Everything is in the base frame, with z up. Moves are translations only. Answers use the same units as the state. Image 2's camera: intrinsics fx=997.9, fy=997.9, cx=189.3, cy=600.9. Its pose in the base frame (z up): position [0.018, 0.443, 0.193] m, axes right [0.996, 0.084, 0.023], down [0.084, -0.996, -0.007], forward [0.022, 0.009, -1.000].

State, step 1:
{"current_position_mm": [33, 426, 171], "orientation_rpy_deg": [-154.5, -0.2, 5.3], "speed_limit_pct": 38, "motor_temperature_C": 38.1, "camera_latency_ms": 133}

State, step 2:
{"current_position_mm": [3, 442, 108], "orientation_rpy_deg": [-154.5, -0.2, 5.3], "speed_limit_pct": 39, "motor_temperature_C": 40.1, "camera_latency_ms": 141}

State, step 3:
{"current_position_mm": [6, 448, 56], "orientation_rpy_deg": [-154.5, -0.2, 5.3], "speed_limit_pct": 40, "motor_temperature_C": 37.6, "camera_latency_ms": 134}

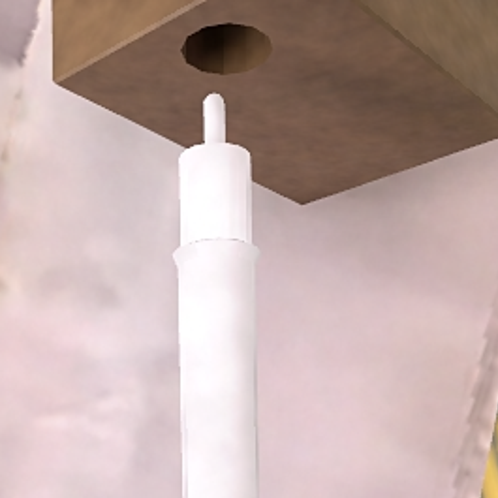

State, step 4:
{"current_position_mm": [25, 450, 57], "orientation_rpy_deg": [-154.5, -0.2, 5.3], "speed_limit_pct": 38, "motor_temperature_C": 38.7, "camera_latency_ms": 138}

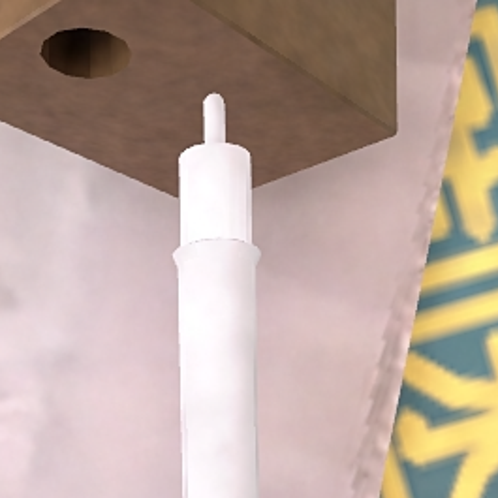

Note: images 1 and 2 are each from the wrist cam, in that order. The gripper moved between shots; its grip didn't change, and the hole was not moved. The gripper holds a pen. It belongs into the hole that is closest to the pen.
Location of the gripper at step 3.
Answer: [6, 448, 56]
